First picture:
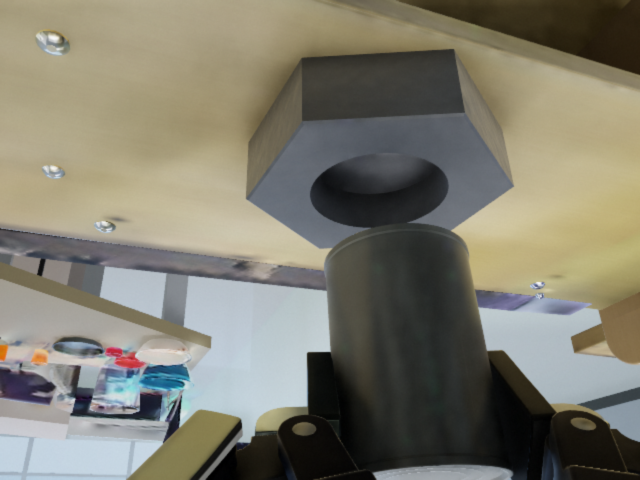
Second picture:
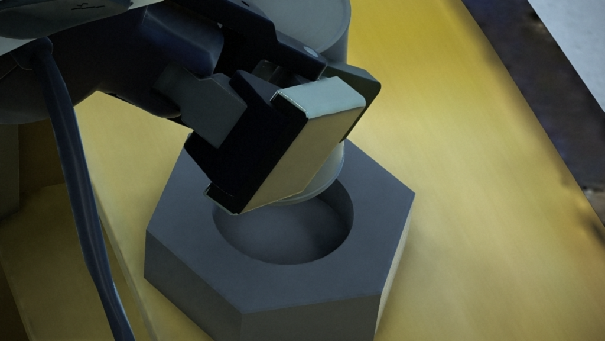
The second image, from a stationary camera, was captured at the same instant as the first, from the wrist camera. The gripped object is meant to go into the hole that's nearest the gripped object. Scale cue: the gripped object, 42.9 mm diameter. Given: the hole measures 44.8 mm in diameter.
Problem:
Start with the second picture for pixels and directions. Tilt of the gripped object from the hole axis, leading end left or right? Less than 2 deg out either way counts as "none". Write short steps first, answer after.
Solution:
Leading end at [274, 152]
50 mm back along its center line: [275, 37]
If it were straight, that would be at [287, 34]
The difference has a component of 11.1 px left
At about 3.48 px/mm, that's 11.1 / 3.48 = 3.2 mm
Its rear end leans asin(3.2 / 50) = 4° that way, so its leading end points right
Final answer: right
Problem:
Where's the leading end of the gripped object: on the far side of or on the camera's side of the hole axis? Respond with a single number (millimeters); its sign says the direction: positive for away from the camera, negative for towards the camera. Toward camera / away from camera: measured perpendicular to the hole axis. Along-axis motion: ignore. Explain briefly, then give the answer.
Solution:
The second picture: leading end at [274, 152], hole at [282, 209]
The first picture: leading end at [395, 262], hole at [378, 194]
Let g be the gap along the axis, d the offset away from the second picture's camera, and s the offset to the right in the second picture
s ≈ -4.7 mm
In the second picture it looks 17.0 mm out along the axis: 0.66 g + 0.75 d = 17.0
In the first picture it looks 3.4 mm across the axis (right is positive): 0.6 d - 0.8 s = 3.4
Solving: g = 26.4 mm, d = -0.6 mm
Final answer: -0.6
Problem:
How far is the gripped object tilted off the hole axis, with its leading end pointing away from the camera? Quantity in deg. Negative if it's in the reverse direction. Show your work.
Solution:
If it were straight, the gripped object would be seen about 43° from end-on
It's seen about 41° from end-on
Its rear end leans 43 - 41 = 2° towards the camera, so its leading end points away from the camera
Final answer: 2
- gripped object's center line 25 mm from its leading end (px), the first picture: [405, 340]
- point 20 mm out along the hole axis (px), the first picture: [383, 248]
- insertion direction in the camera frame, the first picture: [-0.02, -0.88, 0.47]
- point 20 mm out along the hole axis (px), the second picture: [287, 166]
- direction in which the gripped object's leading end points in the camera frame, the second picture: [-0.02, 0.66, 0.75]
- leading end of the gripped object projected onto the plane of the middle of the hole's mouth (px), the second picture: [267, 209]
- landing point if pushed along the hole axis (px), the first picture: [388, 187]
